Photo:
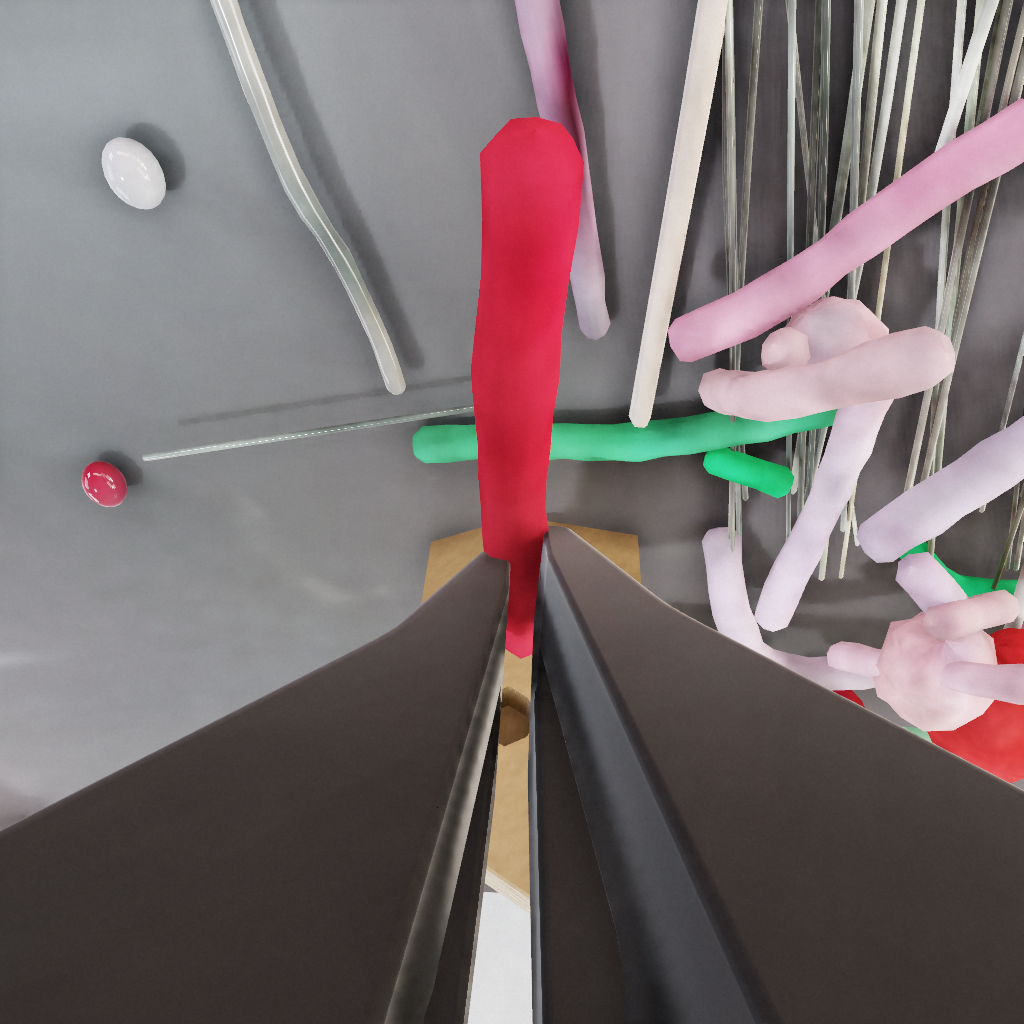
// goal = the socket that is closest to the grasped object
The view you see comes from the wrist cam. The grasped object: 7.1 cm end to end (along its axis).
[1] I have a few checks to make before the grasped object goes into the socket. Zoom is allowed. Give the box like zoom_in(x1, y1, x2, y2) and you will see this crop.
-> zoom_in(320, 500, 650, 830)
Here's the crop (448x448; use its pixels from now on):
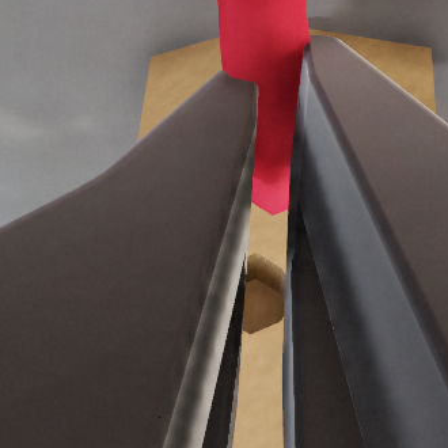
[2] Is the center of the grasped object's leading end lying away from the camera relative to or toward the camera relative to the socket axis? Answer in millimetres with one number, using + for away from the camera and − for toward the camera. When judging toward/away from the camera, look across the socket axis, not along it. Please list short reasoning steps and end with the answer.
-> Leading end at (274, 191), socket at (254, 293)
Gap along the axis ≈ 34.5 mm
Pushed straight in, it lands at (270, 294)
Its miss has a component of 1.3 px toward the camera
Scale that way ≈ 8.34 px/mm
Offset = 1.3 / 8.34 = 0.2 mm
Answer: -0.2
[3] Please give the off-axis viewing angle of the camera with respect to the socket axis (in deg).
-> 16
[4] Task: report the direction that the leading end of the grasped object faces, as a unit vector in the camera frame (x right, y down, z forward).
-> [0.00, 0.55, 0.84]
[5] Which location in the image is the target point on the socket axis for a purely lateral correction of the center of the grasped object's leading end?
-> (253, 189)
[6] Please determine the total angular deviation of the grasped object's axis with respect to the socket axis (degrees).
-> 4
